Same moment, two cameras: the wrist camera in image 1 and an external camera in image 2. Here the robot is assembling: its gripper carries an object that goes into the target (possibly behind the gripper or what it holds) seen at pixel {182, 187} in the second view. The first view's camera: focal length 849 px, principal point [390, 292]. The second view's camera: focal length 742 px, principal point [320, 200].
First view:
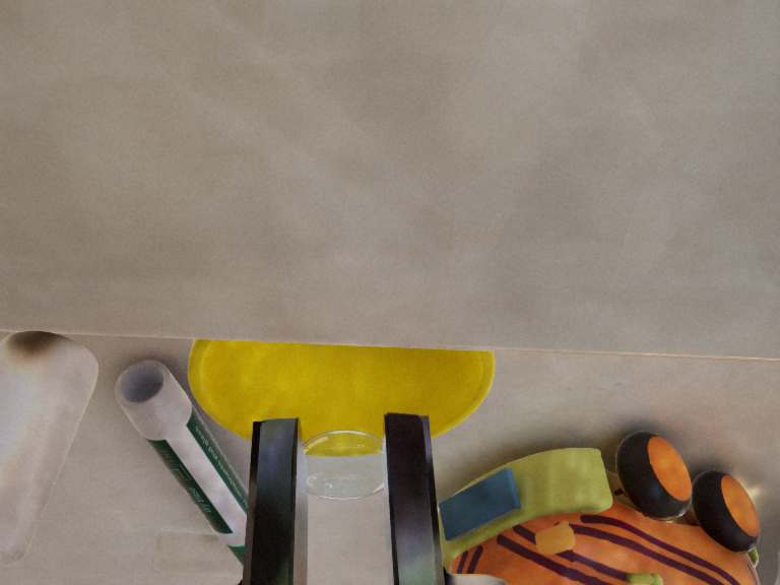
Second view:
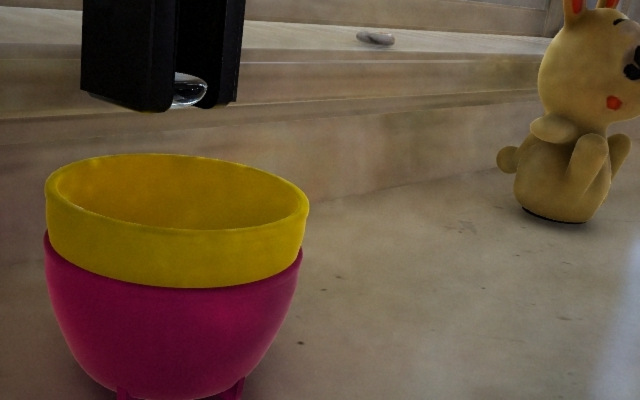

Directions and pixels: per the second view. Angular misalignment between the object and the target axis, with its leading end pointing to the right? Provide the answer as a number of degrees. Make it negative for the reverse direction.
0.8
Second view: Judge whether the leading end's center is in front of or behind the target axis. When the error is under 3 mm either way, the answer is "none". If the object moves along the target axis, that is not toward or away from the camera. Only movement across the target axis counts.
behind
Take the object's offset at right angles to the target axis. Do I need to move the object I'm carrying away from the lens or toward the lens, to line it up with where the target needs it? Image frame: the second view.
I need to move it toward the lens.
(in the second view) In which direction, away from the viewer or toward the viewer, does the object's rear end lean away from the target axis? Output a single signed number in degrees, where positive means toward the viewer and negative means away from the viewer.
-0.9
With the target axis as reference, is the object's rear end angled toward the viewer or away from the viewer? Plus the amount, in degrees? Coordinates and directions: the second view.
0.9° away
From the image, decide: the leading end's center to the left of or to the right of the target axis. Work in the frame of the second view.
left
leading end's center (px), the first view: [344, 442]
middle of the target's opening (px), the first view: [343, 383]
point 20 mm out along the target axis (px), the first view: [344, 477]
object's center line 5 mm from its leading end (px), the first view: [344, 468]
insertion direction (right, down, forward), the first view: [-0.05, -0.77, 0.64]
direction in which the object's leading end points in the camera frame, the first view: [-0.05, -0.76, 0.65]
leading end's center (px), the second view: [164, 106]
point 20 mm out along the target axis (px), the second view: [188, 101]
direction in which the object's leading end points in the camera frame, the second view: [-0.11, 0.95, 0.28]
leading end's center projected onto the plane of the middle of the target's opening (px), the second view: [159, 178]
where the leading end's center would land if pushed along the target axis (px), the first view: [343, 361]
